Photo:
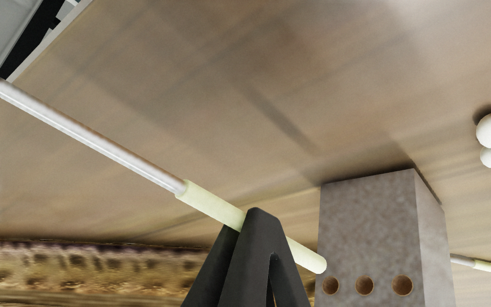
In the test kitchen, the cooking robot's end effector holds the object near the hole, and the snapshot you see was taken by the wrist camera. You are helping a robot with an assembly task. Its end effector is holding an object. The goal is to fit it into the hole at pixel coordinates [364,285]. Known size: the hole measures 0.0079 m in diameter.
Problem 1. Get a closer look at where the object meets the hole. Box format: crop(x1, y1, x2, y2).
crop(280, 187, 400, 307)
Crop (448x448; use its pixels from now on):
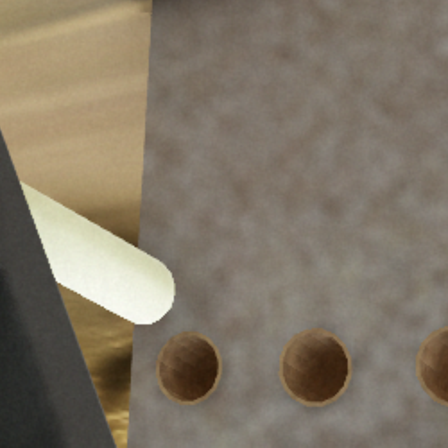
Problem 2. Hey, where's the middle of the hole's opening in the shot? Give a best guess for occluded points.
(314, 367)
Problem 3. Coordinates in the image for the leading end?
(154, 296)
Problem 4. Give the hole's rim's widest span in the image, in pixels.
70
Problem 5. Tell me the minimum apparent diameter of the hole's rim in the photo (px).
65
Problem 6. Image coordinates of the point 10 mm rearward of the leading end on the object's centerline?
(107, 270)
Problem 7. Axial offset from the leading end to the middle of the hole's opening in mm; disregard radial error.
21.0 mm
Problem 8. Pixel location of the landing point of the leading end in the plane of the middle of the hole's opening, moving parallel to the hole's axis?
(236, 347)
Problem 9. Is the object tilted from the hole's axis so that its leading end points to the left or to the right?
right
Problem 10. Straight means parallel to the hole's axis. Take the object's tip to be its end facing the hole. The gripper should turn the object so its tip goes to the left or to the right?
So the tip goes to the left.
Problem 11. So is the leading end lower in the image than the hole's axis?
no
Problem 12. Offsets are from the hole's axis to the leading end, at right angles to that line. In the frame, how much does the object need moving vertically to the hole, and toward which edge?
4.2 mm, toward the bottom edge
